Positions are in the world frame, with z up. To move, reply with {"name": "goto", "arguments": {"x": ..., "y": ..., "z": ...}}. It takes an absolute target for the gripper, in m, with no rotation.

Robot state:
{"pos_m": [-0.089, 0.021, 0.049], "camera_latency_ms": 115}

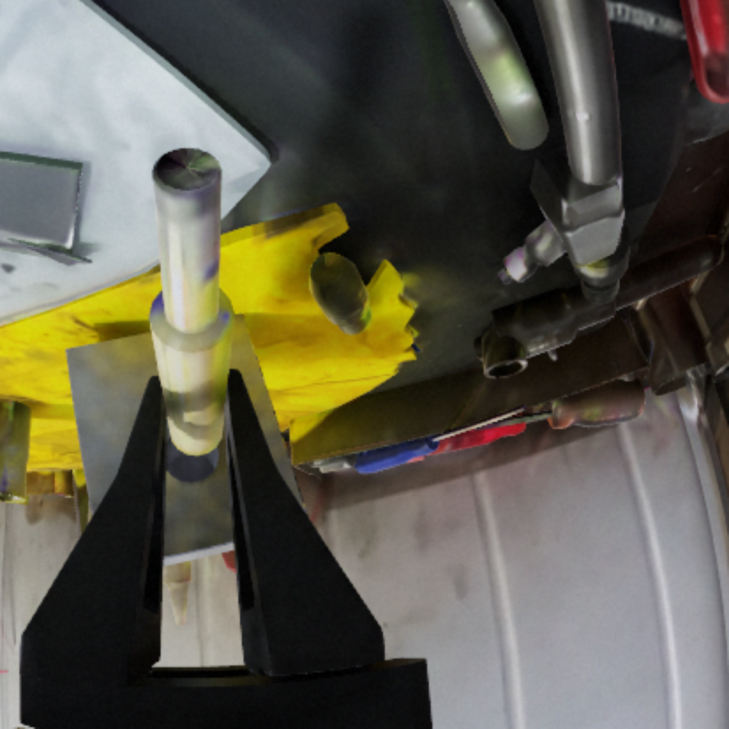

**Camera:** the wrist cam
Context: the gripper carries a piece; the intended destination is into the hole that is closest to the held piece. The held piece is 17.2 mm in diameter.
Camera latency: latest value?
115 ms
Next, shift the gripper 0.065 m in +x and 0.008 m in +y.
{"name": "goto", "arguments": {"x": -0.024, "y": 0.029, "z": 0.049}}
